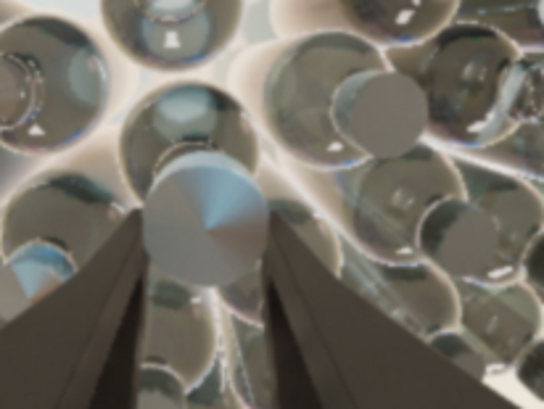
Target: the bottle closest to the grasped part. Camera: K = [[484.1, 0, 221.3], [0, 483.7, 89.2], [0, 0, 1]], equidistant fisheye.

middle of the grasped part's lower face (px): (205, 207)
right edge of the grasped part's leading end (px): (262, 206)
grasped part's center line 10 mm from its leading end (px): (205, 219)
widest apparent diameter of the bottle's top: 79 px
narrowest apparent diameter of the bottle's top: 75 px
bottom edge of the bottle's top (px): (193, 224)
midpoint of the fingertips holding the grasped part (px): (205, 229)
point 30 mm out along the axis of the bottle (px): (196, 217)
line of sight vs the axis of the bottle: 15°
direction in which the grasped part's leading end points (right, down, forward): [-0.03, -0.04, 1.00]
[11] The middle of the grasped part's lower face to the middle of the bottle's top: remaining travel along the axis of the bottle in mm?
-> Can't tell exactly when looking along the axis: roughly 21 to 37 mm. A look from the side would settle it.
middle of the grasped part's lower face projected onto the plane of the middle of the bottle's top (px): (199, 176)
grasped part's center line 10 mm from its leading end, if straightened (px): (207, 220)
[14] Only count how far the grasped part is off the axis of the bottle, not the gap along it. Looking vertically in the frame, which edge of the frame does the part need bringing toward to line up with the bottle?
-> The bottom edge
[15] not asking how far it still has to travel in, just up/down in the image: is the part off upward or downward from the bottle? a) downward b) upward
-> b
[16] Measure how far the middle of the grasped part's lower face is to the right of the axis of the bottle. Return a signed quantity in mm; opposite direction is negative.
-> +2.1
